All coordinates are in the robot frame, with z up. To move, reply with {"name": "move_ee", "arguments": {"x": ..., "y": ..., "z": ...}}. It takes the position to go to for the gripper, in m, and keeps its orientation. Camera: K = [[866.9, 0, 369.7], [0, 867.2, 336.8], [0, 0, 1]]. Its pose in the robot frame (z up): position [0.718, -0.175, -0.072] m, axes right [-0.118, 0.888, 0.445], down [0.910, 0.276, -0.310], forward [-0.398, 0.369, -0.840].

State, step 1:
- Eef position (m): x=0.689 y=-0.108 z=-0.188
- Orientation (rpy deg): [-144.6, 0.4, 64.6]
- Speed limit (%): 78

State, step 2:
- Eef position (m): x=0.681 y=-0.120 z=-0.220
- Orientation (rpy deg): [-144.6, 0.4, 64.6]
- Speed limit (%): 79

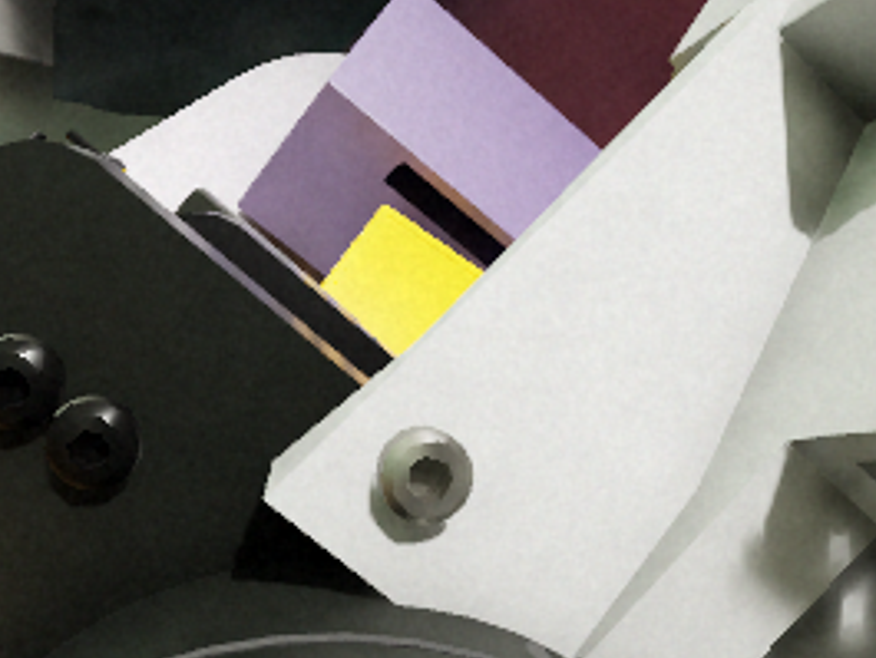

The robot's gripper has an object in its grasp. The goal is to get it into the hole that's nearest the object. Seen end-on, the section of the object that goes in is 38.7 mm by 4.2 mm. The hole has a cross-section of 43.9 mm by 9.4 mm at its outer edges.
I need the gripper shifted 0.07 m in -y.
{"name": "move_ee", "arguments": {"x": 0.681, "y": -0.190, "z": -0.220}}
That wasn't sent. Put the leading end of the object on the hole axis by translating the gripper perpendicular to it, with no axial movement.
{"name": "move_ee", "arguments": {"x": 0.681, "y": -0.120, "z": -0.220}}
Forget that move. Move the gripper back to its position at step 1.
{"name": "move_ee", "arguments": {"x": 0.689, "y": -0.108, "z": -0.188}}
